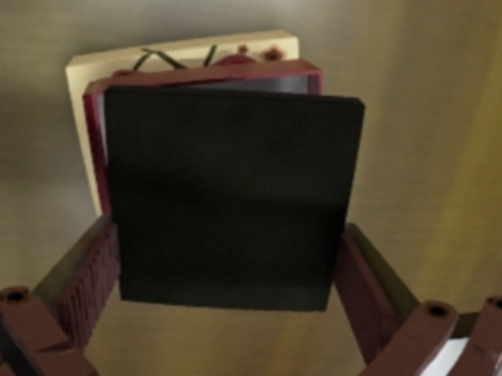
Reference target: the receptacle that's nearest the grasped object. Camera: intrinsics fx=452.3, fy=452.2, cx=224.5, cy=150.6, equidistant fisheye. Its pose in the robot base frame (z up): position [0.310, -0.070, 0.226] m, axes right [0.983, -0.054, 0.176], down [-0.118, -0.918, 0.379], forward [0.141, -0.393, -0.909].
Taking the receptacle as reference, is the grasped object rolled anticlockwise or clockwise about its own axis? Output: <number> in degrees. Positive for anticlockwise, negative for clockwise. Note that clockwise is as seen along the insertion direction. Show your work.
Across its leading end, its midline runs from (116, 198) to (341, 210)
Matched to the receptacle, that would run from (117, 207) to (342, 201)
So it's rolled about 6° clockwise
Final answer: -6
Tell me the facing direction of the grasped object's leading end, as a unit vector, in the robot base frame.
[0.21, 0.00, -0.98]
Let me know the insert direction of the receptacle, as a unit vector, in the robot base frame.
[0.00, 0.00, -1.00]
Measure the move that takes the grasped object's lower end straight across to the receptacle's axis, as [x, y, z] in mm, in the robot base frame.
[-0.9, -3.4, 0.0]
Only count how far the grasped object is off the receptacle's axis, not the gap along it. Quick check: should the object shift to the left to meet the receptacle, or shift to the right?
It should shift to the left.
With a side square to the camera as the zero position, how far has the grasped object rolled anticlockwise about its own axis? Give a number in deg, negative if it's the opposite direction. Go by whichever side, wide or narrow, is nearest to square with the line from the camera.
0
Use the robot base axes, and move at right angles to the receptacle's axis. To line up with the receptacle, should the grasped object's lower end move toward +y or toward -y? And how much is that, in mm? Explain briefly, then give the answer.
Move to the right ≈ -1.7 mm, along [0.97, 0.25, 0.00]
Move further from the camera ≈ 3.1 mm, along [0.25, -0.97, 0.00]
y: -1.7 × 0.25 + 3.1 × -0.97 = -3.4 mm
Final answer: -y, 3.4 mm
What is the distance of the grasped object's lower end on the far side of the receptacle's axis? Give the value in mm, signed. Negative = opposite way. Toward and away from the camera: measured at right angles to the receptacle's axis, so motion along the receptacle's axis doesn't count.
-3.1
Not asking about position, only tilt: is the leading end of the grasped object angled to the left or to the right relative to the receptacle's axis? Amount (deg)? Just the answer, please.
right, 12°
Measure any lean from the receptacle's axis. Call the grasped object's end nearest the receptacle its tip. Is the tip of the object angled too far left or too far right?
Too far right
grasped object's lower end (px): (228, 205)
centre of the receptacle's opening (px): (217, 190)
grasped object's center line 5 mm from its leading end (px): (228, 213)
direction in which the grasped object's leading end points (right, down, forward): [0.04, -0.39, 0.92]
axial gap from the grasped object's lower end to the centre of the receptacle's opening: 18.5 mm
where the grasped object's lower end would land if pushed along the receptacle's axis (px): (219, 181)
